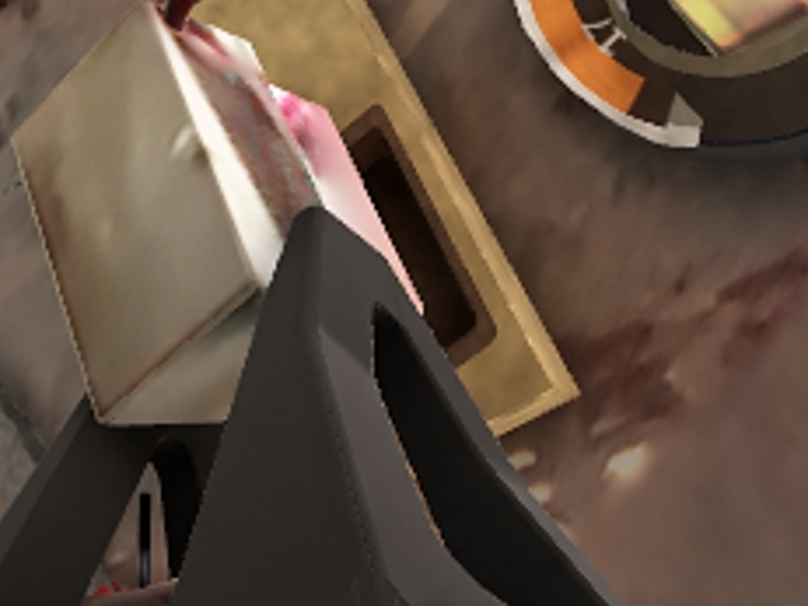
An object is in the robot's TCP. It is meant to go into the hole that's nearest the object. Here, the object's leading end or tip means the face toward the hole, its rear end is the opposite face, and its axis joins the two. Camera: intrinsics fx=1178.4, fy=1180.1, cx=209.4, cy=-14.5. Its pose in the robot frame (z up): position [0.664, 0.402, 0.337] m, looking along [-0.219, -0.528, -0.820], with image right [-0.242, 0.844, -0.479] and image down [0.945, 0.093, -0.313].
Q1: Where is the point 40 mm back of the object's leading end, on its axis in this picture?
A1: [159, 223]

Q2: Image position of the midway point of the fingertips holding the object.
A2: [252, 293]

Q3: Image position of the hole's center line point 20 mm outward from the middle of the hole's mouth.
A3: [323, 244]

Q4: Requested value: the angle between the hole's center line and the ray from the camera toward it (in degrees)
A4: 22°

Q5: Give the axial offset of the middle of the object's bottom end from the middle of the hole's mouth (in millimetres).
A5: 19 mm

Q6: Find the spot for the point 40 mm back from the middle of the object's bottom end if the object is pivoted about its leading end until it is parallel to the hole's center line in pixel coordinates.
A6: [195, 204]

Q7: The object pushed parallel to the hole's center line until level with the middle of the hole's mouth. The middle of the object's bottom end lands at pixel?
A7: [369, 261]

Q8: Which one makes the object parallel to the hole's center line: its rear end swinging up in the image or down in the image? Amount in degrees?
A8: up, 5°

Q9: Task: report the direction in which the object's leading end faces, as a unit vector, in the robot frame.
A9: [-0.08, 0.12, -0.99]

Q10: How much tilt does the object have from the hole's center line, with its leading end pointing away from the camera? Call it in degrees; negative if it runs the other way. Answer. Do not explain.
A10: -6

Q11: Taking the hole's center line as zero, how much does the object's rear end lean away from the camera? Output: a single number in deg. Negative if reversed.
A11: 6

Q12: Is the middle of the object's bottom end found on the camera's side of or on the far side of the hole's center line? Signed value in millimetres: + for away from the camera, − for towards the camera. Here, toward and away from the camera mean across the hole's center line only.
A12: 0

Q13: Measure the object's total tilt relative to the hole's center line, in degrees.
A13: 8°
